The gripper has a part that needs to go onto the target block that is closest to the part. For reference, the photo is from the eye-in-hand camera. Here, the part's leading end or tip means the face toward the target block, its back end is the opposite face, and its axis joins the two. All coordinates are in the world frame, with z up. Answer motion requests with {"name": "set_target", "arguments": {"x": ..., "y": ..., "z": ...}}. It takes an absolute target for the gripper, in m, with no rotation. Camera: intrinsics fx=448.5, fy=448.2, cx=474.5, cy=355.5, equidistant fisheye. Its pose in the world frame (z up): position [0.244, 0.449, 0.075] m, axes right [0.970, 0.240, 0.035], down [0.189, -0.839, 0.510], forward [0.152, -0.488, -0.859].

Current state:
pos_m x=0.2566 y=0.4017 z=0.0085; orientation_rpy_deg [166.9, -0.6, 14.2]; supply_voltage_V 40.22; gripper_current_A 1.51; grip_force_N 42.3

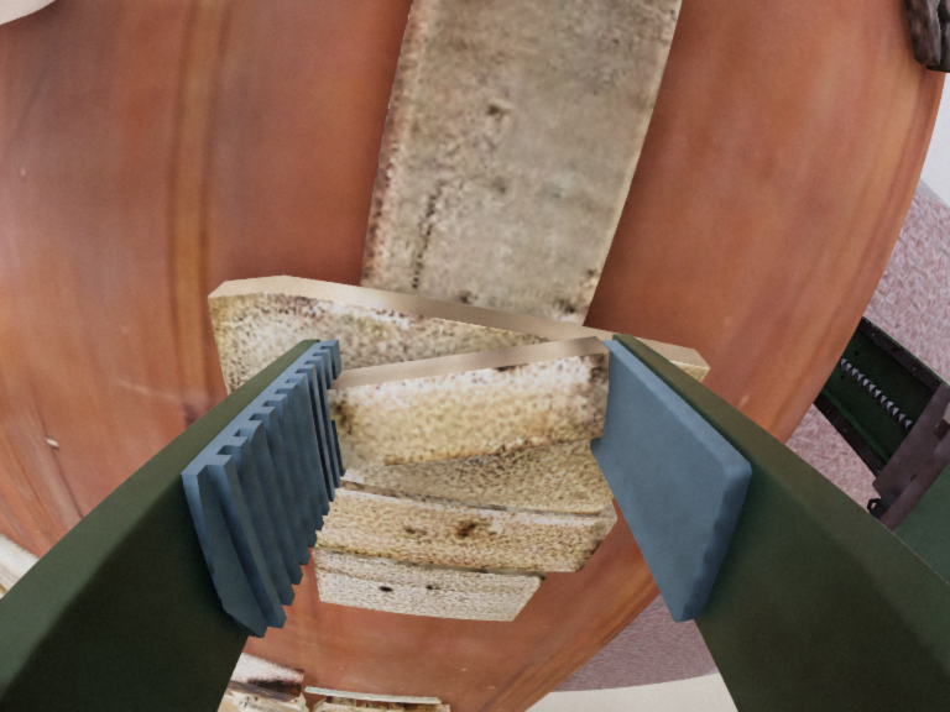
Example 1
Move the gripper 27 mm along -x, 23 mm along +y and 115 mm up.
{"name": "set_target", "arguments": {"x": 0.2296, "y": 0.4247, "z": 0.1235}}
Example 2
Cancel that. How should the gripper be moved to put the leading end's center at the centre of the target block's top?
{"name": "set_target", "arguments": {"x": 0.2555, "y": 0.3901, "z": 0.0030}}
